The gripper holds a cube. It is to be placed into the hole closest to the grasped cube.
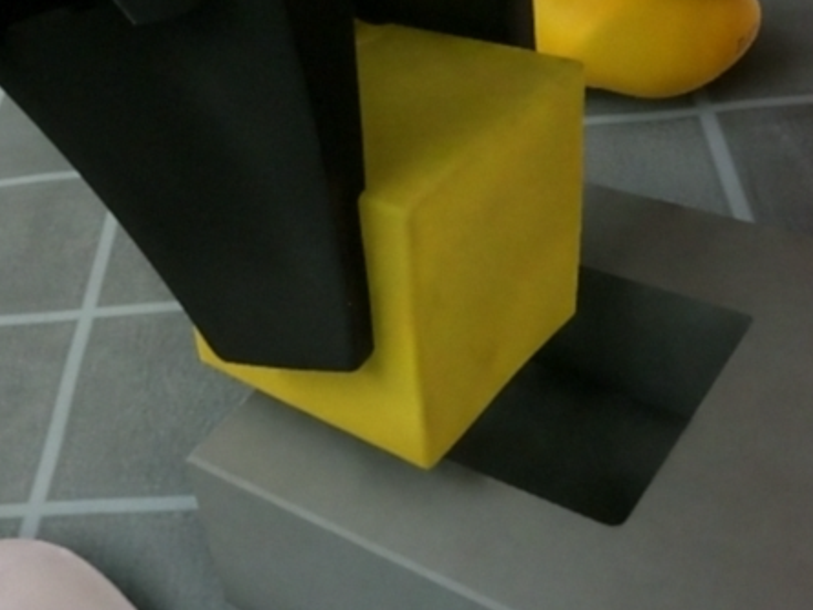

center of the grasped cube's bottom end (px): (388, 339)
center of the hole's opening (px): (536, 361)
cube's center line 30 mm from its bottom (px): (375, 132)
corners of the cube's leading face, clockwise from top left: (197, 362), (357, 234), (584, 315), (427, 473)
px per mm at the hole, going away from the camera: 5.5
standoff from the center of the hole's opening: 4 mm
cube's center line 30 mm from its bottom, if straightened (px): (364, 140)
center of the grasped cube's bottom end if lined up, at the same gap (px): (536, 336)
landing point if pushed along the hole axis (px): (391, 364)

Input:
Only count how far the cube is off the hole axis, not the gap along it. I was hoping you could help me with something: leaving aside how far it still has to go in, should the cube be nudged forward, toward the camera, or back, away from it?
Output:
forward

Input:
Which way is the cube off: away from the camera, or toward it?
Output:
away

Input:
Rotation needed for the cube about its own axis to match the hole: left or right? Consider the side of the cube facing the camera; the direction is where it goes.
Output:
right

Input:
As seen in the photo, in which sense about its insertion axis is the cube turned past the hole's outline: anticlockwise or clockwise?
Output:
clockwise

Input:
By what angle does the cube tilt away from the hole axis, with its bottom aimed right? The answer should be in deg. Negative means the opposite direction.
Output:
-2

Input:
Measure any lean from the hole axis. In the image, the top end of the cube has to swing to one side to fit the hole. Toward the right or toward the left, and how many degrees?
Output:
Toward the left, 2°

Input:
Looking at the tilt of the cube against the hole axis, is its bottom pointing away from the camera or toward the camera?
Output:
toward

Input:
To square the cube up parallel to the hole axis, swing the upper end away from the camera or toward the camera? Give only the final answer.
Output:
toward

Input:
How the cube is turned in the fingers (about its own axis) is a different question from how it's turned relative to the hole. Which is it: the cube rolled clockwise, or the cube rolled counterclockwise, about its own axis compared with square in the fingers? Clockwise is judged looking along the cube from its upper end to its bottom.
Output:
clockwise
